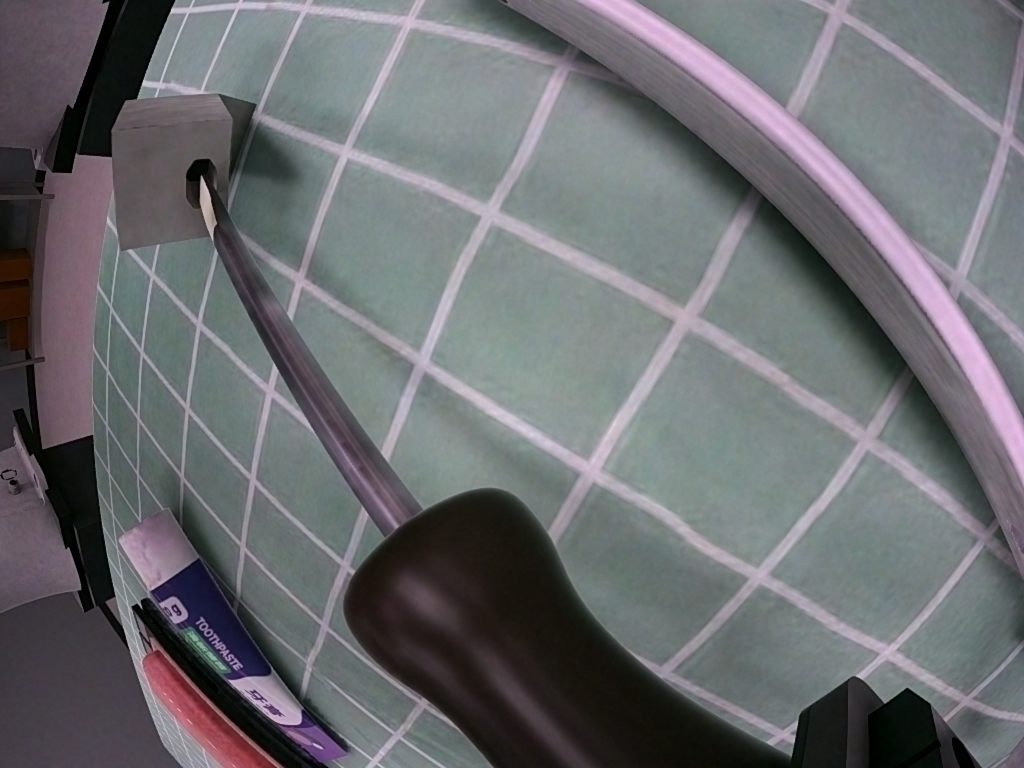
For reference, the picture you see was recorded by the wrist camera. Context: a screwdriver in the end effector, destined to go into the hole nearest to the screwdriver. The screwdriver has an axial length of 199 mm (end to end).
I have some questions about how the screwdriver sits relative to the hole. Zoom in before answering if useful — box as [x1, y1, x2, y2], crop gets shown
[120, 140, 250, 270]
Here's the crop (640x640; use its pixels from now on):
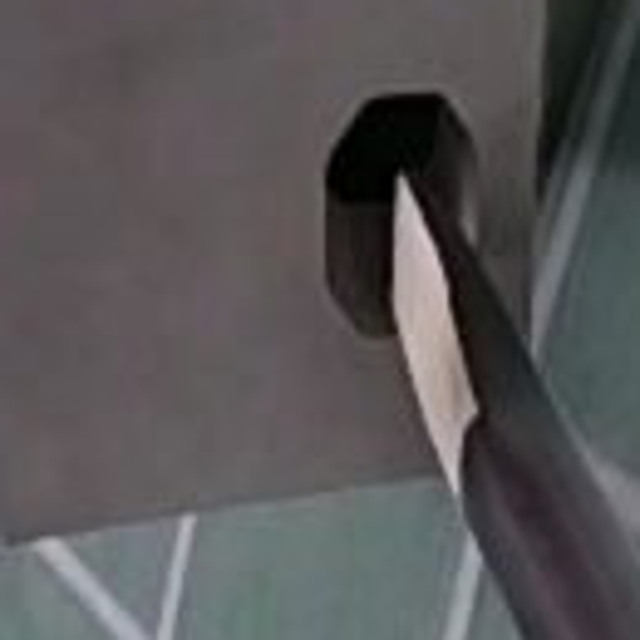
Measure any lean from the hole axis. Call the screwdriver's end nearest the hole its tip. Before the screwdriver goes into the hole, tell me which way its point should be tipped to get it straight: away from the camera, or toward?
Away
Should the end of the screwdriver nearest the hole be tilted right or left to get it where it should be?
right
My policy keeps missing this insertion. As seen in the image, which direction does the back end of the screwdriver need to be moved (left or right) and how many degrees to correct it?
Left, 5 degrees
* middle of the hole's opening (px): (400, 216)
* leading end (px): (403, 239)
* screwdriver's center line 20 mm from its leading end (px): (483, 404)
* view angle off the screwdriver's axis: 25°
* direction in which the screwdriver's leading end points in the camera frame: [-0.64, -0.65, 0.40]
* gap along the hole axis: 2.9 mm
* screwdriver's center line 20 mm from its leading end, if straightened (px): (440, 388)
